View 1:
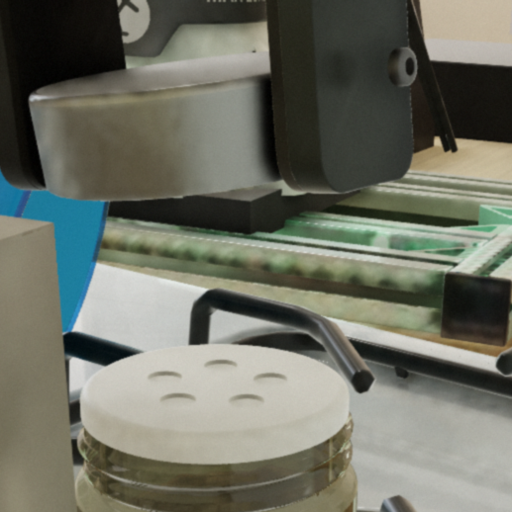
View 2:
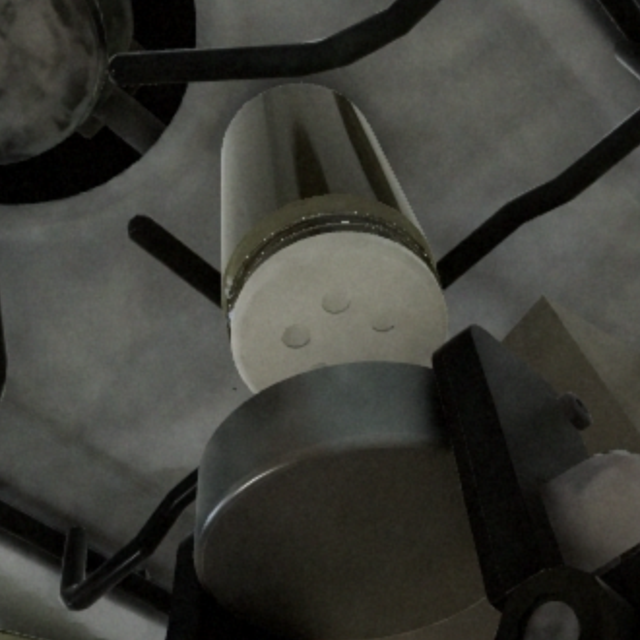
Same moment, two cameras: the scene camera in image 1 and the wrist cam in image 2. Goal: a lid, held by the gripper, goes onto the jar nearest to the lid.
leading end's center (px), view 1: x=208, y=165
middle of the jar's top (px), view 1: x=216, y=383
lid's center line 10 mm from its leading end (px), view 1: x=196, y=93
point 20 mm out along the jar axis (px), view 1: x=214, y=251
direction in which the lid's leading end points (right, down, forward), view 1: [0.11, 0.93, 0.34]
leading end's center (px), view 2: x=356, y=472
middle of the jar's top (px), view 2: x=342, y=339
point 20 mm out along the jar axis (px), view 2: x=359, y=413
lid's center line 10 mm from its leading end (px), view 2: x=365, y=534
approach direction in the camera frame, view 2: [-0.14, -0.45, 0.88]
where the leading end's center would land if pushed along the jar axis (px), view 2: x=329, y=343
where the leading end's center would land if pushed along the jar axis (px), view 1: x=210, y=378

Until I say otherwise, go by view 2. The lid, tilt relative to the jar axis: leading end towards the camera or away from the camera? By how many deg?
8 degrees towards

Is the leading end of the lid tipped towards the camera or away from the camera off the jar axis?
towards

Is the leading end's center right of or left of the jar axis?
left

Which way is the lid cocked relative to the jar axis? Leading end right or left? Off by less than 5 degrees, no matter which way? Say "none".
none

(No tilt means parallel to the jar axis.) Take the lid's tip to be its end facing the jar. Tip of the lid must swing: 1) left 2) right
1
